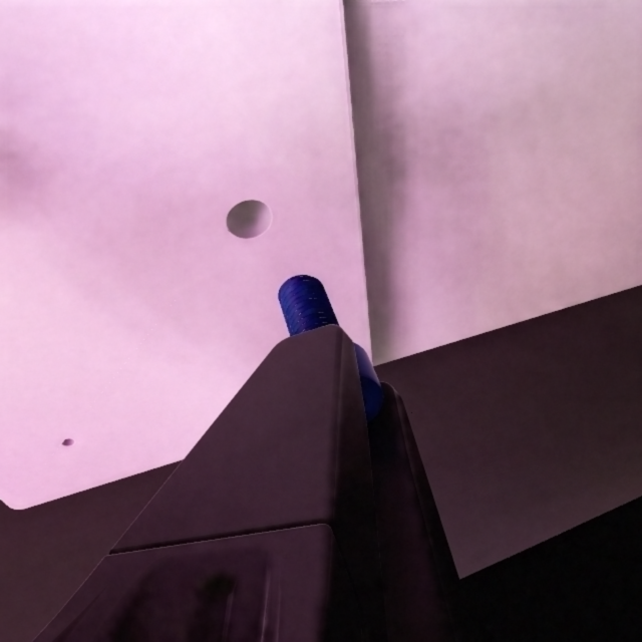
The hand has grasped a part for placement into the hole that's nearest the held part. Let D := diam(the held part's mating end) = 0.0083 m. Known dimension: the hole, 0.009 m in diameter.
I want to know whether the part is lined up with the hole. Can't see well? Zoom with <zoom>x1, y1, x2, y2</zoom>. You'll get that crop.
<zoom>140, 150, 370, 380</zoom>
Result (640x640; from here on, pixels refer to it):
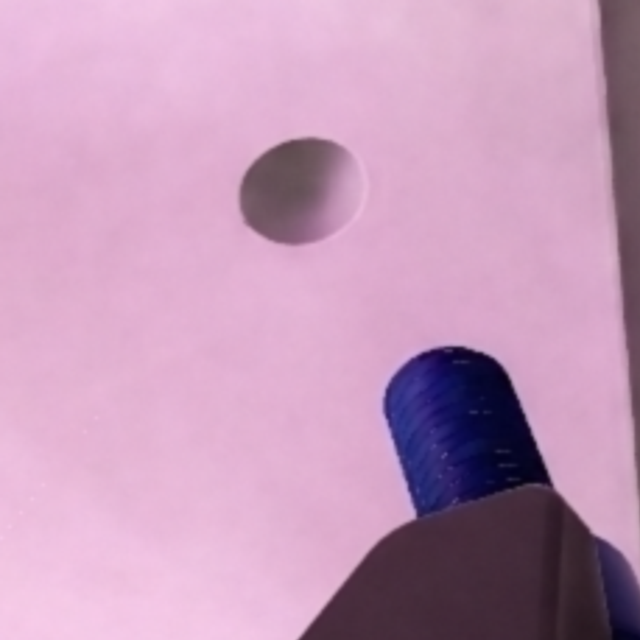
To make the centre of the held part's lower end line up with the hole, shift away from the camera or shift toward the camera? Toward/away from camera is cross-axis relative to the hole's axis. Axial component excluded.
Toward
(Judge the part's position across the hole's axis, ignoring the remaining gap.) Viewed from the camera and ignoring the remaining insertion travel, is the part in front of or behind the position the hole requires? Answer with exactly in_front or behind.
behind
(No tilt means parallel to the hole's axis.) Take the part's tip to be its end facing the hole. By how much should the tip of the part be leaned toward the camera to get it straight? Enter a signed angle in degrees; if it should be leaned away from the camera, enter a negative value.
7°
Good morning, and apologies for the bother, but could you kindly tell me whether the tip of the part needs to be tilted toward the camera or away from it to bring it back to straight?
Toward
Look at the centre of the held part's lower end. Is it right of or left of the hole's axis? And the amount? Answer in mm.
Right, 4 mm
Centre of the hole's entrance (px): (304, 193)
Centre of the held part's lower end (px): (447, 395)
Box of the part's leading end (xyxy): [383, 341, 509, 447]
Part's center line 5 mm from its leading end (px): (463, 442)
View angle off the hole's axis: 37°
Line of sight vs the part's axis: 38°
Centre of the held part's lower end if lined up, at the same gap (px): (373, 395)
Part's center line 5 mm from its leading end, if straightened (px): (467, 448)
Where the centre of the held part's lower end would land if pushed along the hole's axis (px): (370, 197)
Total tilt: 7°
